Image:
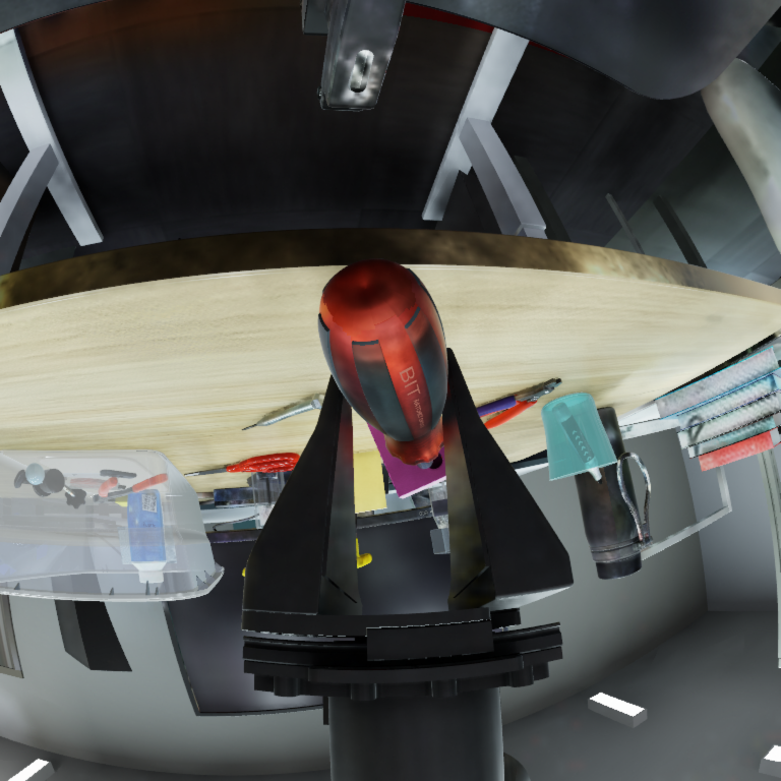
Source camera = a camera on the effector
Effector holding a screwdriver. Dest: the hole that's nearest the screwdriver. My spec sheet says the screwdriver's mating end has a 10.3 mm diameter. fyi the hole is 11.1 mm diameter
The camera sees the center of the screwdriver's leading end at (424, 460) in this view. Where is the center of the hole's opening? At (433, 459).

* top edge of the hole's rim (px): (433, 451)
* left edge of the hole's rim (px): (424, 460)
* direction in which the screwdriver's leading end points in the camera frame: [0.15, 0.39, 0.91]
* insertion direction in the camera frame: [0.15, 0.30, 0.94]
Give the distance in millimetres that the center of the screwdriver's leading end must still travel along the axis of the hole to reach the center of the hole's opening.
Hard to tell from nearly end-on: about 10 to 35 mm. A look from the side would help.
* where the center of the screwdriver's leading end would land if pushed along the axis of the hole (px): (425, 463)
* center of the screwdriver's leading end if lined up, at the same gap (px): (432, 456)
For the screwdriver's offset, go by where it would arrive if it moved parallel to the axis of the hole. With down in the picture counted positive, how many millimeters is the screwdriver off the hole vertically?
2 mm
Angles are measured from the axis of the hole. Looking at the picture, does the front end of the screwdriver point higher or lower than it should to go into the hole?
lower
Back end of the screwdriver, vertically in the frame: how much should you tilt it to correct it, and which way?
5°, down
